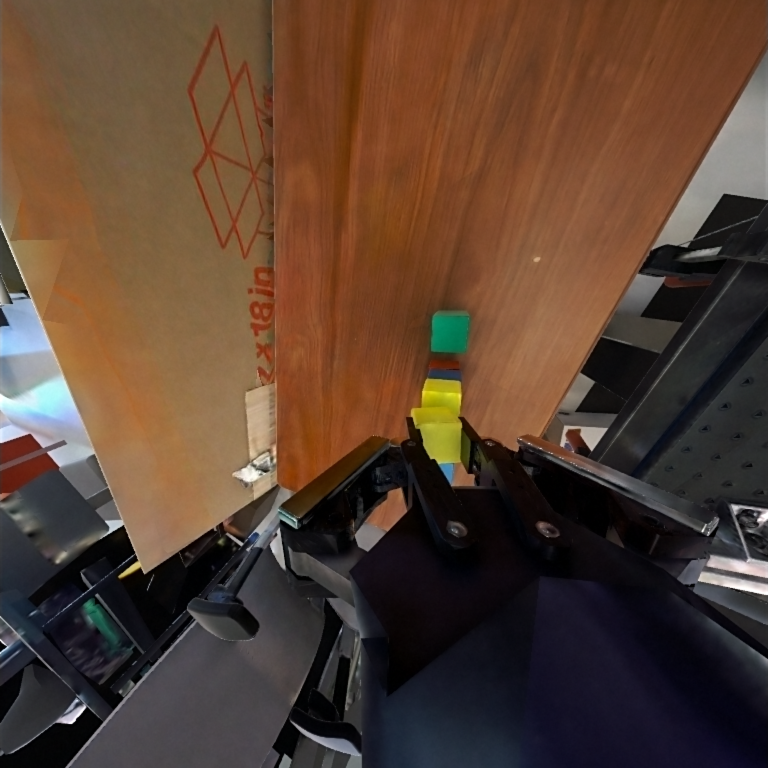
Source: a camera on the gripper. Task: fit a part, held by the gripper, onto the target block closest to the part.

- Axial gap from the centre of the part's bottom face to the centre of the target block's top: 7.6 mm
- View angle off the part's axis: 25 degrees
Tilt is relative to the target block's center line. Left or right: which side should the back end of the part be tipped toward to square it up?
Left
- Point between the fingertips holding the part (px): (433, 429)
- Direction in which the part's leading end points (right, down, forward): [0.01, -0.22, 0.97]
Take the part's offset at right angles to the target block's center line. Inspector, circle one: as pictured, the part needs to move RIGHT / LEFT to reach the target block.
Right
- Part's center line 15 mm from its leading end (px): (434, 433)
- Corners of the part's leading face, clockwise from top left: (410, 408), (450, 405), (450, 441), (412, 443)
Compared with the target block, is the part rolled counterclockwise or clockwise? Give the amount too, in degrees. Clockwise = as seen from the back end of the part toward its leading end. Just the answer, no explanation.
4 degrees counterclockwise
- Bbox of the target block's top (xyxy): [418, 390, 462, 461]
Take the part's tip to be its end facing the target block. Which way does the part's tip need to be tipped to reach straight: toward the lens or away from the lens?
Toward the lens, by 10°.
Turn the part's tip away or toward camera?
toward
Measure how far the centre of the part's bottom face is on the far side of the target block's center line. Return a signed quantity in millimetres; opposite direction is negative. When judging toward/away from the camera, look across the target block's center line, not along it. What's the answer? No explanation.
-5.7
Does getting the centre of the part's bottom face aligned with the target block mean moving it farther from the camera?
Yes
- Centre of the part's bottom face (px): (430, 424)
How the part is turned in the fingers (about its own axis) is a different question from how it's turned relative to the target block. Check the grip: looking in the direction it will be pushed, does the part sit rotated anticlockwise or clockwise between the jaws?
It sits rotated anticlockwise between the jaws.
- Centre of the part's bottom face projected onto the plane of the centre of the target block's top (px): (431, 419)
